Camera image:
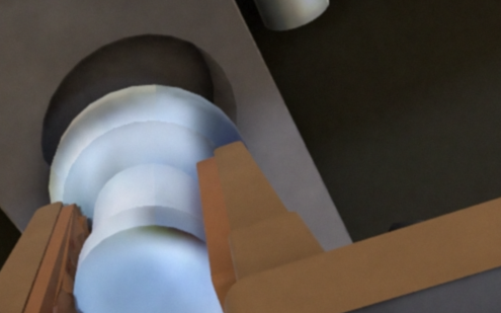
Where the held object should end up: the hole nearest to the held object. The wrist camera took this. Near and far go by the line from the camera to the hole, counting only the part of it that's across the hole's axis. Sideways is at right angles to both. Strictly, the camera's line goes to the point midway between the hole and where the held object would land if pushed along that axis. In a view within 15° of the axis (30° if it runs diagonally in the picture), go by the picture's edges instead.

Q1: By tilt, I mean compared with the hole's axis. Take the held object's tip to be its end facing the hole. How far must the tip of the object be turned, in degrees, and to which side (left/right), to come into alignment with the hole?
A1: 13.3 degrees, left
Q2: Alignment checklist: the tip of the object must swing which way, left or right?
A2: left
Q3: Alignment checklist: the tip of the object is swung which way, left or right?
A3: right
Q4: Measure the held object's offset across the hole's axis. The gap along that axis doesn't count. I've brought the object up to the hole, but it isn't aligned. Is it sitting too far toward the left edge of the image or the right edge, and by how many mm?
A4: The left edge, 3.4 mm
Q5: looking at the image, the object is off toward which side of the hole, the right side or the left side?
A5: the left side
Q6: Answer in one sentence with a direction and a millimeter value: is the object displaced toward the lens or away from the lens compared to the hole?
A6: It is displaced 3.7 mm away from the lens.
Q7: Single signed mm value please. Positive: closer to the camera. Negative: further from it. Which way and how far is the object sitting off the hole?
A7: -3.7
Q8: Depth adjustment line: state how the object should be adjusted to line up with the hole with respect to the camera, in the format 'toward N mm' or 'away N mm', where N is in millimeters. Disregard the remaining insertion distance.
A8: toward 3.7 mm
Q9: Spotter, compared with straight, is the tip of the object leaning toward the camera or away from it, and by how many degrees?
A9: Away from the camera, 12.4°
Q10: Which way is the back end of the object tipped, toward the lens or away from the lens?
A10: Toward the lens
